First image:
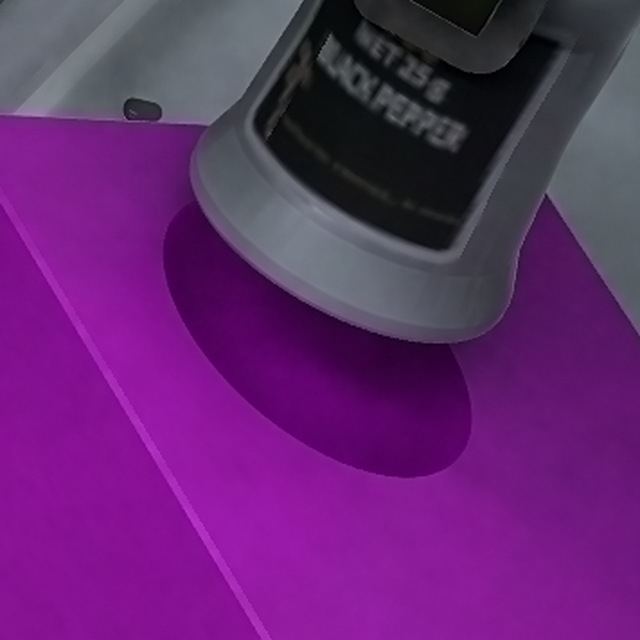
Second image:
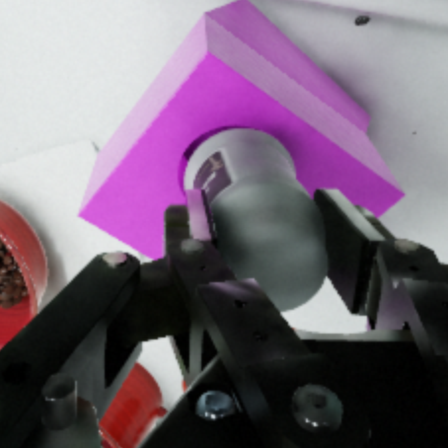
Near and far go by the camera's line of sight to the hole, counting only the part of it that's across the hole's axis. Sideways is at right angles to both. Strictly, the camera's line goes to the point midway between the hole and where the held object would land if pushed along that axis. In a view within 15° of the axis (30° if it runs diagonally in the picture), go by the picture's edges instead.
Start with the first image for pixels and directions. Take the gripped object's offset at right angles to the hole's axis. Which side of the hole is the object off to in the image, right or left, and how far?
Left, 5.4 mm

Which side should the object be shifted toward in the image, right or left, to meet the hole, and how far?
Right, 5.4 mm

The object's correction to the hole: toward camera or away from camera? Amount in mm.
Toward camera, 0.8 mm.

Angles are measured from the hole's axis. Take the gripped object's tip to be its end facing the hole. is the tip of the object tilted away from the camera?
no

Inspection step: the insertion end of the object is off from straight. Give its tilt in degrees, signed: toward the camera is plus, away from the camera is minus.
3°

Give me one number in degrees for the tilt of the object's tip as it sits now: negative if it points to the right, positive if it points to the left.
-11°

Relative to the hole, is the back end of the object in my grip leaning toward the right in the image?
No
